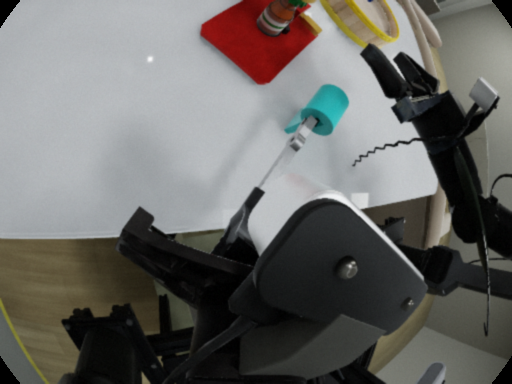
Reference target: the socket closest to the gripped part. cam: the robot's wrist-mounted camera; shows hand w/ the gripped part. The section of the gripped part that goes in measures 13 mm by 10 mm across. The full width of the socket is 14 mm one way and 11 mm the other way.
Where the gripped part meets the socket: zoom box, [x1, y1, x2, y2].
[260, 70, 360, 170]
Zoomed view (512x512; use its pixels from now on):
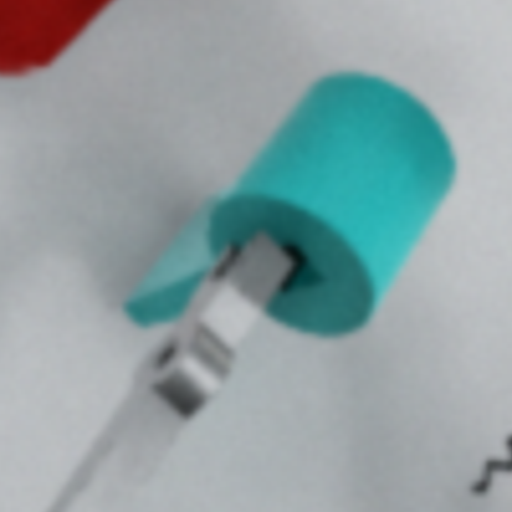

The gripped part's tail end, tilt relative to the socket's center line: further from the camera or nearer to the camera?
further

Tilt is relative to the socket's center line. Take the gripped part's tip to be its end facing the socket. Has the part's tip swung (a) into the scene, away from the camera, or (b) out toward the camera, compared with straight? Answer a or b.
b

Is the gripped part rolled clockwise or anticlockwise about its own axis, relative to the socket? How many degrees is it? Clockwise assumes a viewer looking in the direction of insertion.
Hard to tell from this view: somewhere between 20° clockwise and 14° anticlockwise. A closer look or another angle would help.

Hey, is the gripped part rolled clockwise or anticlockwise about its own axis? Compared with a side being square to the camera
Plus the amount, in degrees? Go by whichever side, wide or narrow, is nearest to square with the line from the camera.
Unclear from this view: somewhere between 46° clockwise and 12° clockwise. I'd look again from closer, or from another side.

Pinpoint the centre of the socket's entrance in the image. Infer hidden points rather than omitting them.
(288, 268)

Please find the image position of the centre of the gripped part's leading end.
(262, 252)

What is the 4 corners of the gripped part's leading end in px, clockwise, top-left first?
(229, 242), (262, 229), (296, 262), (261, 273)

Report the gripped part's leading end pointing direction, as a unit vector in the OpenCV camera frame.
[0.57, -0.82, 0.10]

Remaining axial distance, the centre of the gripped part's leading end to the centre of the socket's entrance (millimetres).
2.1 mm

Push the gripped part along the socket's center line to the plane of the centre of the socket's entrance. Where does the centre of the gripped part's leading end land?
(266, 245)

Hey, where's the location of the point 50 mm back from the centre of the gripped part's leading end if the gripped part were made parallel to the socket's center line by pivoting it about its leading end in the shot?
(136, 424)
